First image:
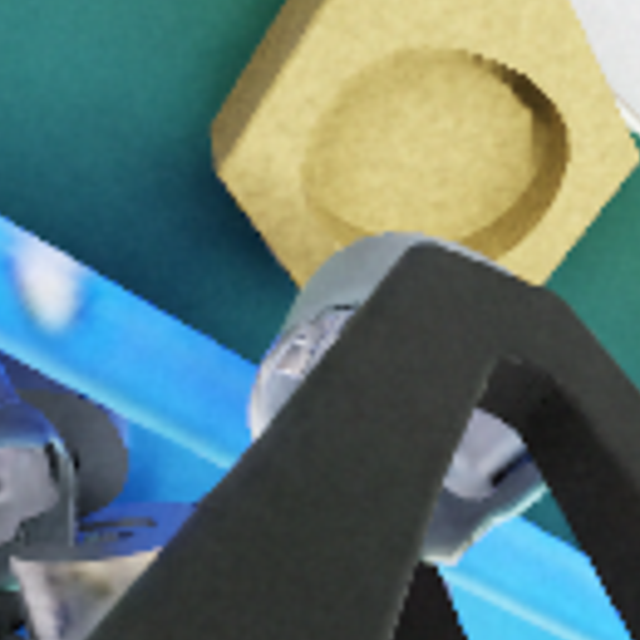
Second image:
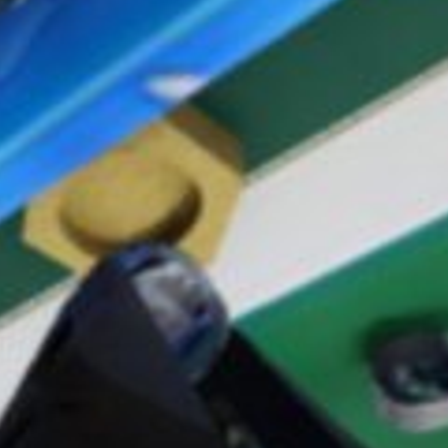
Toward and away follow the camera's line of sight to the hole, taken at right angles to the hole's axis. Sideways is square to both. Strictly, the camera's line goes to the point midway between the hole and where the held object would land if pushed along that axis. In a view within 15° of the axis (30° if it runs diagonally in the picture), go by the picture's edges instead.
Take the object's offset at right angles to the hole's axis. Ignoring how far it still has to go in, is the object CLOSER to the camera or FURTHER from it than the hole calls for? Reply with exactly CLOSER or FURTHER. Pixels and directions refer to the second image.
CLOSER
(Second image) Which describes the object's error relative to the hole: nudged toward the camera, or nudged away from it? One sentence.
It's nudged toward the camera.
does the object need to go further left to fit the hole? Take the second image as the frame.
yes
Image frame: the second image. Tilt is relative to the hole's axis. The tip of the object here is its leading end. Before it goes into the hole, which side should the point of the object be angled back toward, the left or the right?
It should be angled back toward the right.
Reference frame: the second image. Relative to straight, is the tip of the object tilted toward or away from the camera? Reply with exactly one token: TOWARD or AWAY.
AWAY
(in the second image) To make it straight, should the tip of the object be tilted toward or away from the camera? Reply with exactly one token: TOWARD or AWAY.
TOWARD
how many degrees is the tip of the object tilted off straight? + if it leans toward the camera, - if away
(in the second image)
-21°
